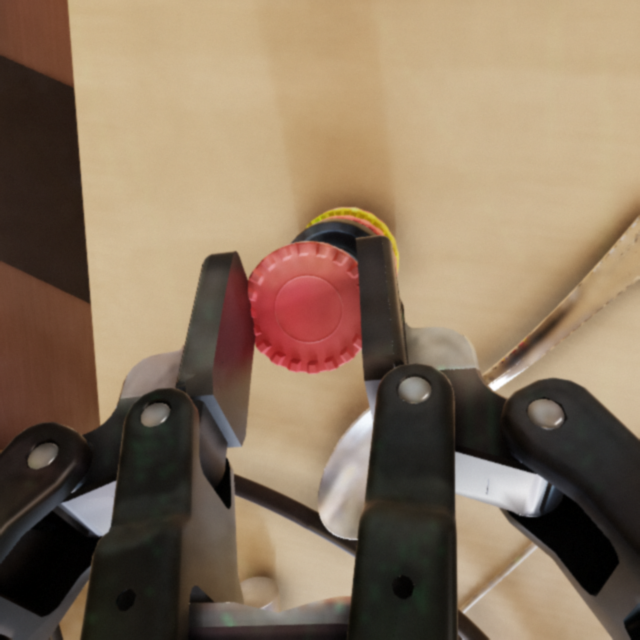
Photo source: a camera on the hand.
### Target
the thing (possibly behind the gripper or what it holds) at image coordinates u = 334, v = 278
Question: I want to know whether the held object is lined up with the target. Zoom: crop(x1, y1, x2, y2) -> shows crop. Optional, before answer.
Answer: crop(230, 160, 470, 400)
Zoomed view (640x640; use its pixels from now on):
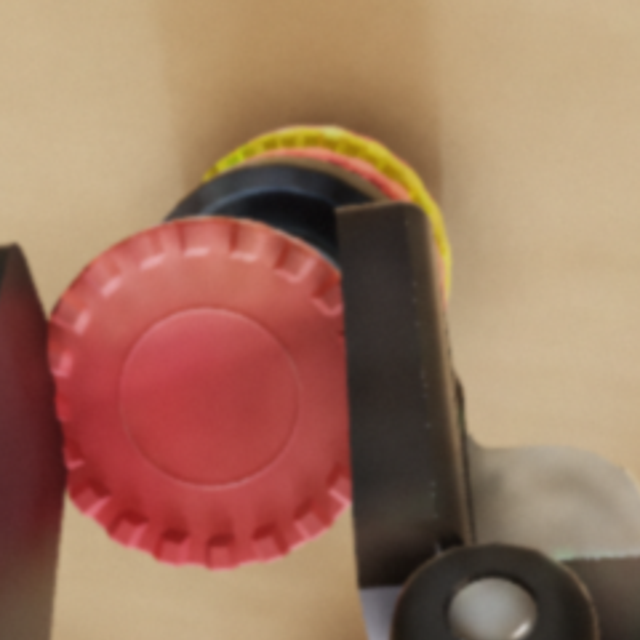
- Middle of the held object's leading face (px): (214, 389)
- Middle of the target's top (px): (277, 315)
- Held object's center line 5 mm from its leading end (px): (207, 400)
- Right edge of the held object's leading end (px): (387, 397)
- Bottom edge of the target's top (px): (276, 457)
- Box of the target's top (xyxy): [133, 162, 429, 457]
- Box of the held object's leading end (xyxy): [45, 215, 387, 554]
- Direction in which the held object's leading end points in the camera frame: [0.10, -0.22, 0.97]
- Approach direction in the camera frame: [0.24, -0.32, 0.91]
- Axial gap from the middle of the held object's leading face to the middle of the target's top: 21.7 mm
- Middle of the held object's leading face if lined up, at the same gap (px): (225, 374)
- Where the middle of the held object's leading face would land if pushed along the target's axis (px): (267, 328)
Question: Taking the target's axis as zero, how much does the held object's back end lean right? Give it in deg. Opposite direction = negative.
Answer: 8
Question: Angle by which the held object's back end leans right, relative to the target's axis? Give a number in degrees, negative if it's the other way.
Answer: 8
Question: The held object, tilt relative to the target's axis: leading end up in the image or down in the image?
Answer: Down
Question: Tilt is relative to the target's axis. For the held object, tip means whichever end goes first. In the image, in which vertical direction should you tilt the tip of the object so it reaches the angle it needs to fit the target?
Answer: Up
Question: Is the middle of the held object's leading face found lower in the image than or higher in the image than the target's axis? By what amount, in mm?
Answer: 1.5 mm lower
